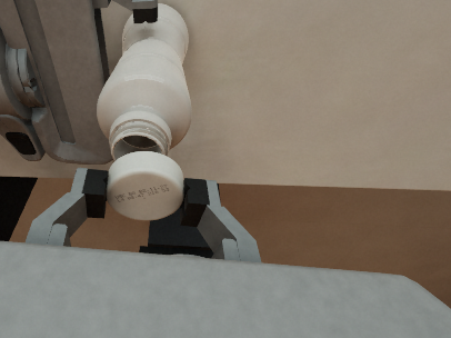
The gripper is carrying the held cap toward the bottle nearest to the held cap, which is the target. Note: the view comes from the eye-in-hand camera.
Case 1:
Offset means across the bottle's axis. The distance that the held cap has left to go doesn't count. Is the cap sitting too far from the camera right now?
No
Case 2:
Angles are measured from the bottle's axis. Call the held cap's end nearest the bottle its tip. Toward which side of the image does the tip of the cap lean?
Left
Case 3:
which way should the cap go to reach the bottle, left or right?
left
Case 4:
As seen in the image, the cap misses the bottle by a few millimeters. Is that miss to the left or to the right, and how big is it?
To the right, 6.0 mm
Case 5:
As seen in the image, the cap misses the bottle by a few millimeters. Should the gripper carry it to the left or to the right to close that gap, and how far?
To the left, 6.0 mm
